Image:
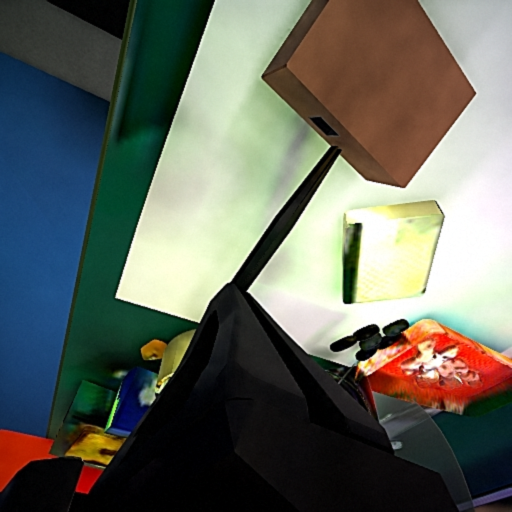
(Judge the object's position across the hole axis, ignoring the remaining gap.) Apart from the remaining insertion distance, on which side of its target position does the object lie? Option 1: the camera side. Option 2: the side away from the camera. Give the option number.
2
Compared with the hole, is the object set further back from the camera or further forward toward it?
Further back
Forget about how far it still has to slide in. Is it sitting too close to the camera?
No
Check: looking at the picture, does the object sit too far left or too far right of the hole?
Too far right
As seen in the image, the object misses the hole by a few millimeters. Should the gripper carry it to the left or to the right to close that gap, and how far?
To the left, 9 mm
